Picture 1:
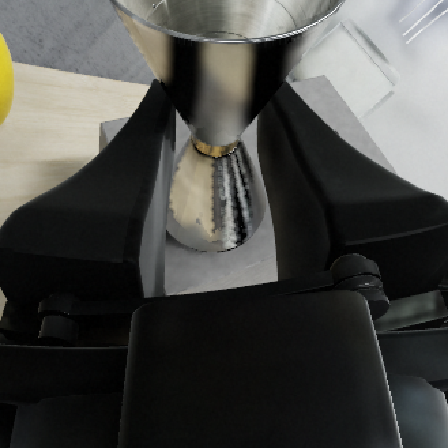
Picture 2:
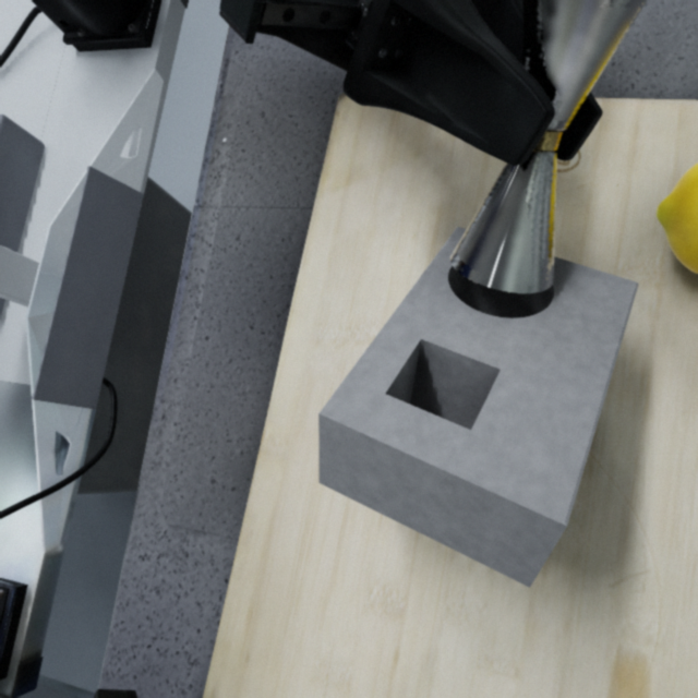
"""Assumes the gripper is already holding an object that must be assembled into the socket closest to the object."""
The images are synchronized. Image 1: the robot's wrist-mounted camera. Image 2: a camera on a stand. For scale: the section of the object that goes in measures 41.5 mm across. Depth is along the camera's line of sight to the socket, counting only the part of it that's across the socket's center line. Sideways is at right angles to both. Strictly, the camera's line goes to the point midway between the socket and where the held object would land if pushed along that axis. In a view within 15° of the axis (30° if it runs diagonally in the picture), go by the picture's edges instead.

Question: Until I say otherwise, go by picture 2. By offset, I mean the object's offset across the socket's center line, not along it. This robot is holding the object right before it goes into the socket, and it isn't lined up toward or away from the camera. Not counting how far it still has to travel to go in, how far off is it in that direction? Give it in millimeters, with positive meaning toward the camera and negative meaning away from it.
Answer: -1.4 mm
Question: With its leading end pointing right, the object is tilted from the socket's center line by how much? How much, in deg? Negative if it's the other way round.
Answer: -1
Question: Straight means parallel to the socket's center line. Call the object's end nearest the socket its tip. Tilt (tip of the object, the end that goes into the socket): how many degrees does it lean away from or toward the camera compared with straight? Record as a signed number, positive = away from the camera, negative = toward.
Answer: -12°
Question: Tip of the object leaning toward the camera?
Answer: Yes
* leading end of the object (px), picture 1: (211, 200)
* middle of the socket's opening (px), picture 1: (209, 203)
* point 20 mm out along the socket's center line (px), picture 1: (221, 177)
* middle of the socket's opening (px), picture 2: (500, 282)
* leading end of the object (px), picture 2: (501, 268)
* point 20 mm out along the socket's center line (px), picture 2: (512, 241)
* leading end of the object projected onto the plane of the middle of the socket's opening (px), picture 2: (498, 280)
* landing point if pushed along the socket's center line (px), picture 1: (208, 207)
